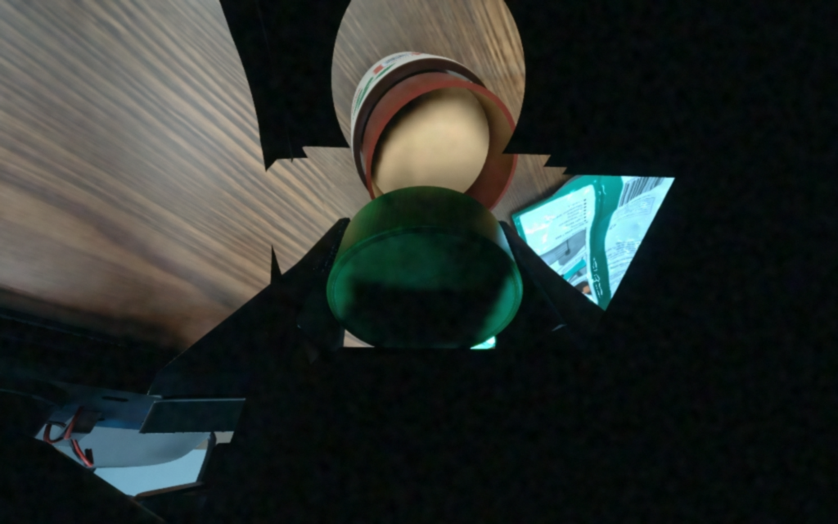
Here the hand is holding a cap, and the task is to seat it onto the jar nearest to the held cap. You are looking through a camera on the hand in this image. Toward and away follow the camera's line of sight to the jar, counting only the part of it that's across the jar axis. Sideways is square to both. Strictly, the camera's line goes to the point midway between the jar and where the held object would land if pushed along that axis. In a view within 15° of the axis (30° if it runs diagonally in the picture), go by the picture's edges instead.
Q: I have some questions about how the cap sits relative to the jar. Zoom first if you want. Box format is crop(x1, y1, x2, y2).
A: crop(270, 20, 640, 390)
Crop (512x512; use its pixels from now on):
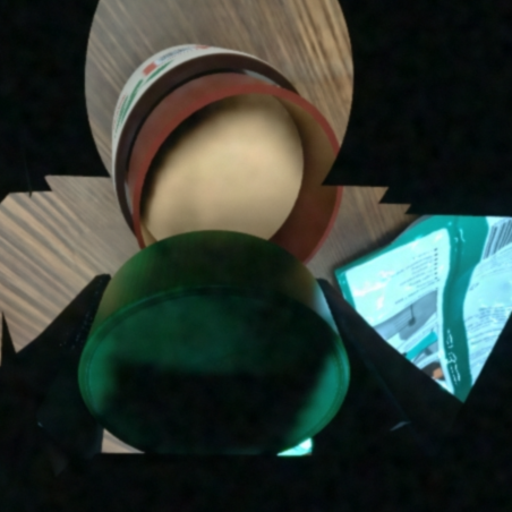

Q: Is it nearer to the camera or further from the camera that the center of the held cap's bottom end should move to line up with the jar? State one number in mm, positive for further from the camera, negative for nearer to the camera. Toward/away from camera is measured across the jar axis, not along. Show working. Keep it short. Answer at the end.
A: Leading end at (212, 335), jar at (241, 215)
Gap along the axis ≈ 12.6 mm
Pushed straight on, it lands at (203, 310)
Its miss has a component of 67.9 px further from the camera
Scale that way ≈ 2.76 px/mm
Offset = 67.9 / 2.76 = 24.6 mm
Final answer: -24.6

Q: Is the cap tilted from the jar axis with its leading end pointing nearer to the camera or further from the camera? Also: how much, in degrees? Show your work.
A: Leading end at (212, 335)
20 mm back along its center line: (213, 385)
If it were straight, that would be at (229, 385)
The difference has a component of 5.5 px nearer to the camera
At about 2.43 px/mm, that's 5.5 / 2.43 = 2.3 mm
Its back end leans asin(2.3 / 20) = 7° that way, so its leading end points further from the camera
Final answer: Further, 7 deg

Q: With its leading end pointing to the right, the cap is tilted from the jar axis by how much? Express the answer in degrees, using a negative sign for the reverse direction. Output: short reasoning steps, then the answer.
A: Leading end at (212, 335)
20 mm back along its center line: (213, 385)
If it were straight, that would be at (229, 385)
The difference has a component of 14.4 px to the left
At about 3.78 px/mm, that's 14.4 / 3.78 = 3.8 mm
Its back end leans asin(3.8 / 20) = 11° that way, so its leading end points to the right
Final answer: 11

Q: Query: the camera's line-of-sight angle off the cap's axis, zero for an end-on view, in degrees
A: 41 deg

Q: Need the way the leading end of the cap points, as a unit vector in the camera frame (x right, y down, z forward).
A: [0.01, -0.65, 0.76]

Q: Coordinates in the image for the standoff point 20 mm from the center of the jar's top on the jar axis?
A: (266, 249)

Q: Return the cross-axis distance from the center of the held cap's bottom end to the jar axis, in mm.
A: 33.3 mm

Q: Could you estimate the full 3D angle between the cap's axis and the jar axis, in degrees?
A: 13 deg
